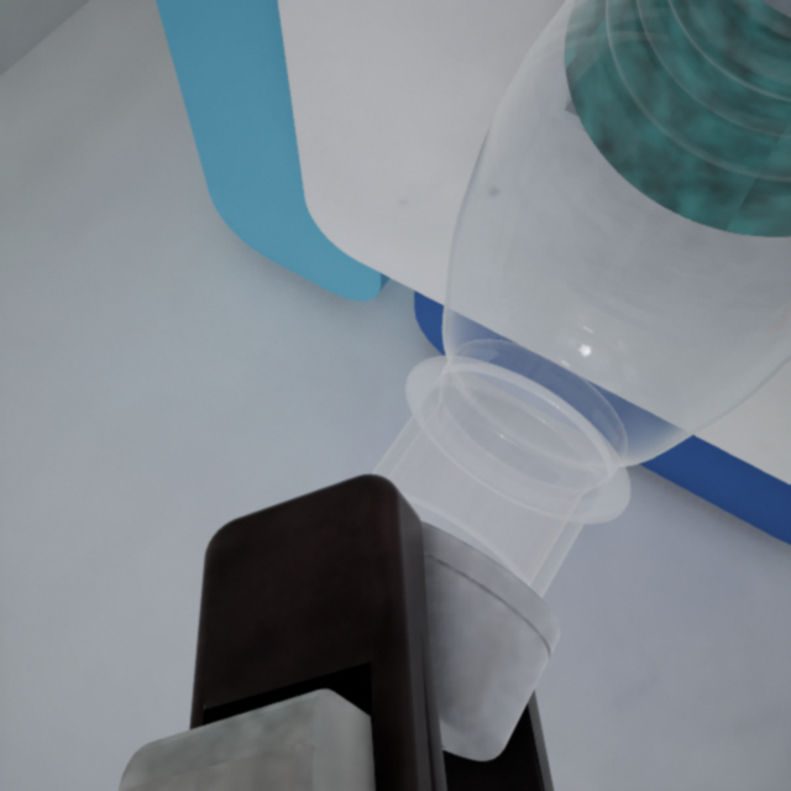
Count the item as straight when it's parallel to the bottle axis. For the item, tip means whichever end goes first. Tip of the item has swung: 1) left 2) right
1

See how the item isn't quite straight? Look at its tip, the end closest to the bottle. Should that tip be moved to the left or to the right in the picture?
Right

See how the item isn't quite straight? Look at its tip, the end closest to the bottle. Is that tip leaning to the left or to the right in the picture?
Left
